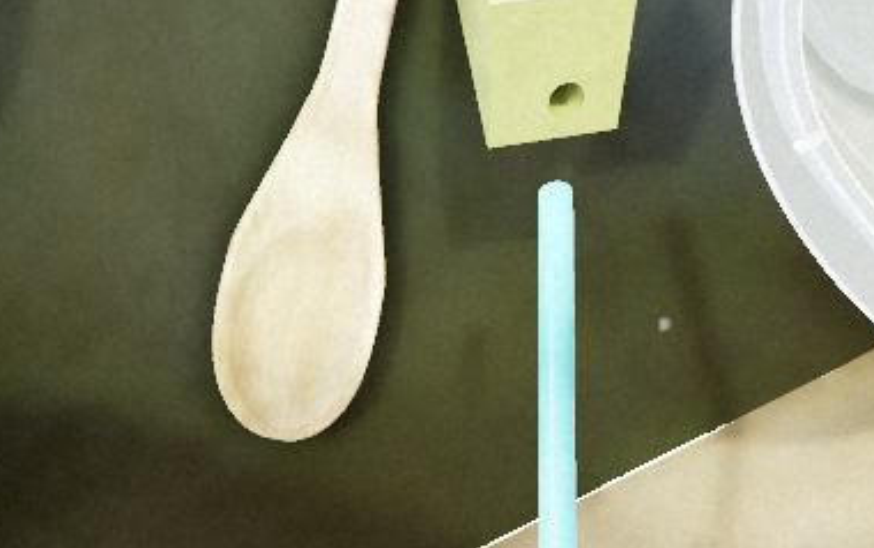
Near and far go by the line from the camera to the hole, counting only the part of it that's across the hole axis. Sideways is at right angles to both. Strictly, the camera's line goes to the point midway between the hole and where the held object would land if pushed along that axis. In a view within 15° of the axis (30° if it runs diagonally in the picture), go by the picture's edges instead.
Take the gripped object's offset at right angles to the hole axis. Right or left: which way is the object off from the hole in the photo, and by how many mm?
Left, 6.6 mm
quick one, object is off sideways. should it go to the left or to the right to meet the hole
to the right
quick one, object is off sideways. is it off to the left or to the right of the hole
to the left
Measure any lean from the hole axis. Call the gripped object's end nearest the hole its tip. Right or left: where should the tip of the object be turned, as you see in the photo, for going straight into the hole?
left
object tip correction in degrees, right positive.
-12
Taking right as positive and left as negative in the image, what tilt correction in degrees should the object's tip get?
-12°
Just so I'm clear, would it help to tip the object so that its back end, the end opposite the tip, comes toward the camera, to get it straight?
Yes
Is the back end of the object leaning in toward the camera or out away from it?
away
